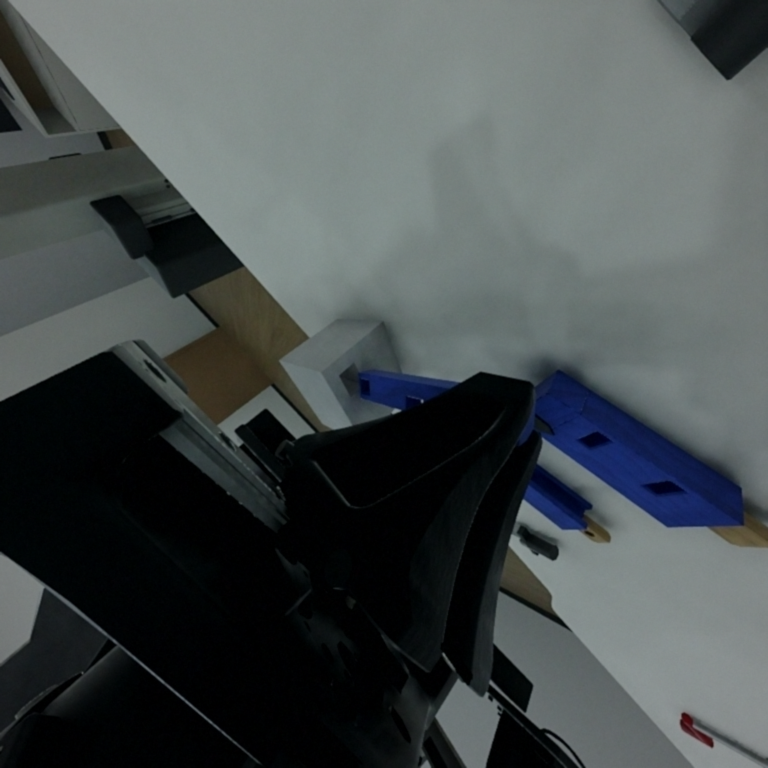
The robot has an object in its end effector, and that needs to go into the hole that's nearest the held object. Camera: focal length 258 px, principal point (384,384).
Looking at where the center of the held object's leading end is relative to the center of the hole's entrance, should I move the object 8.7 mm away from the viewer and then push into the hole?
No. That move goes the wrong way. Swing the object's tail end 6 degrees away from the viewer, pivoting on its leading end. Turn it 27 degrees anticlockwise, as seen from its tail end. Shift the object 8.7 mm toward the viewer. Then guide it straight in.
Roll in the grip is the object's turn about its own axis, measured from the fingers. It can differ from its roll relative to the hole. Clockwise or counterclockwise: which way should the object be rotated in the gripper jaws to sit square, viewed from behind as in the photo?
Counterclockwise
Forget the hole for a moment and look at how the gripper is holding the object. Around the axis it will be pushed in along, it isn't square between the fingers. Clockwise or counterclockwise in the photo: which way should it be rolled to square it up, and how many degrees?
counterclockwise, 27 degrees
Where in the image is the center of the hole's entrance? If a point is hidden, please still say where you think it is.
(352,380)
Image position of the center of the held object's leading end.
(367,383)
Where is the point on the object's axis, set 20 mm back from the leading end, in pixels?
(388,388)
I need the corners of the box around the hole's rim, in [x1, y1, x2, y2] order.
[338, 362, 364, 397]
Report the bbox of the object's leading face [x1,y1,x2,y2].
[357, 369, 375, 398]
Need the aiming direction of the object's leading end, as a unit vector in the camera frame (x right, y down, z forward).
[-0.65, -0.14, 0.75]
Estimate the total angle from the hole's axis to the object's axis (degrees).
7 degrees
